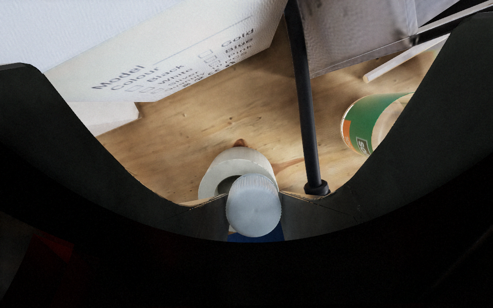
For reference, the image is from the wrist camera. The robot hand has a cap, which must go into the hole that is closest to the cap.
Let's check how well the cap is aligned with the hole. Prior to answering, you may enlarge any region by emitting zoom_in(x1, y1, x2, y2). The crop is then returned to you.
zoom_in(180, 80, 330, 230)
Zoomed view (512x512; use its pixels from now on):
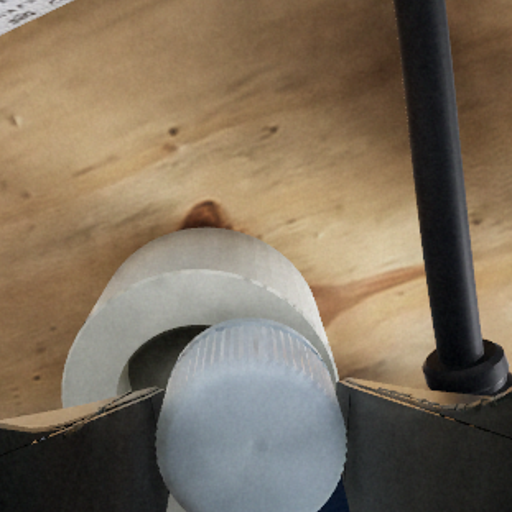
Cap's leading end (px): x=249, y=395
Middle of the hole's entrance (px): x=200, y=403
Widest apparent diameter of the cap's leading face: 163 px
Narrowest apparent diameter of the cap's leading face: 153 px
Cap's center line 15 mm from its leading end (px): x=250, y=430
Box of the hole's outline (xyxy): [116, 324, 285, 476]
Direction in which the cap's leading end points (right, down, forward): [0.03, -0.18, 0.98]
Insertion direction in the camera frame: [0.02, -0.27, 0.96]
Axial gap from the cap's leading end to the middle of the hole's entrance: 0.2 cm
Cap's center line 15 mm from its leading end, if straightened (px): x=251, y=437
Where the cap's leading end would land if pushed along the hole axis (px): x=249, y=389
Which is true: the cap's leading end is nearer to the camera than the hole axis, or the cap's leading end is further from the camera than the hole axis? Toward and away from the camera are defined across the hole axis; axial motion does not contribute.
Nearer
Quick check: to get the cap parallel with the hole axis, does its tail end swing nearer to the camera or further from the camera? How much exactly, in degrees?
5° further
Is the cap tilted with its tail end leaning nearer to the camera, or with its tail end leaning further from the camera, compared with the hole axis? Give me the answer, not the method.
Nearer
